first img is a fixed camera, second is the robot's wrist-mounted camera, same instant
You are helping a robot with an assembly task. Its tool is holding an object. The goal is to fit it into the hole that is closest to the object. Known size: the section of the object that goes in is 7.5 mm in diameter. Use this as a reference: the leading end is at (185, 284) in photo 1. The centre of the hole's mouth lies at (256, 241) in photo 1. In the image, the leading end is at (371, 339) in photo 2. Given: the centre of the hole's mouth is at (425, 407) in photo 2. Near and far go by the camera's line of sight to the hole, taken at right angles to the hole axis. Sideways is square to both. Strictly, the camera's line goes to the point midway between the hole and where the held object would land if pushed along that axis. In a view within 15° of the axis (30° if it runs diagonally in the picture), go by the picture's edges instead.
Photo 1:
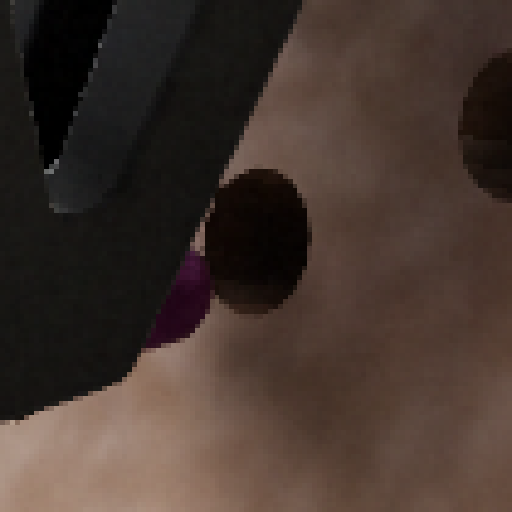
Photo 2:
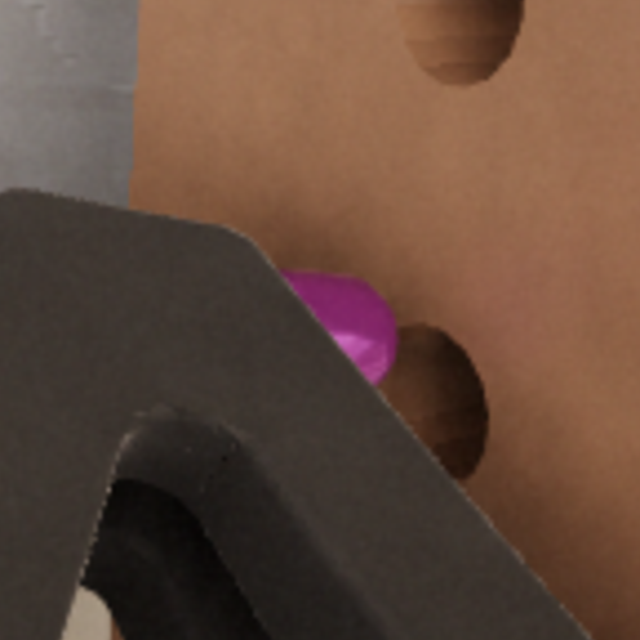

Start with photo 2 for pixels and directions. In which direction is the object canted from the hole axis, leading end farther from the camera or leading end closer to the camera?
closer
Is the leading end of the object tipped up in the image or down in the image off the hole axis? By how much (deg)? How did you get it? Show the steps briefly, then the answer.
Leading end at (371, 339)
10 mm back along its center line: (211, 337)
If it were straight, that would be at (227, 367)
The difference has a component of 33.6 px up in the image
At about 18.98 px/mm, that's 33.6 / 18.98 = 1.8 mm
Its rear end leans asin(1.8 / 10) = 10° that way, so its leading end points down in the image
=> 10° down
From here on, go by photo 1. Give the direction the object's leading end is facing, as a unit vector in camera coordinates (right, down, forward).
[0.75, -0.13, 0.65]
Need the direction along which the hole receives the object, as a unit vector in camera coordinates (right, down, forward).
[0.72, 0.08, 0.69]
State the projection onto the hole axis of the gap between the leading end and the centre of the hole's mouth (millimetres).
2.9
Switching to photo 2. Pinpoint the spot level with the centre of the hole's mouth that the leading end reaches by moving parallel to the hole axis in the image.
(409, 331)
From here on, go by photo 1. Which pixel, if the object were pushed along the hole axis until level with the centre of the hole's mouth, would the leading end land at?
(217, 288)
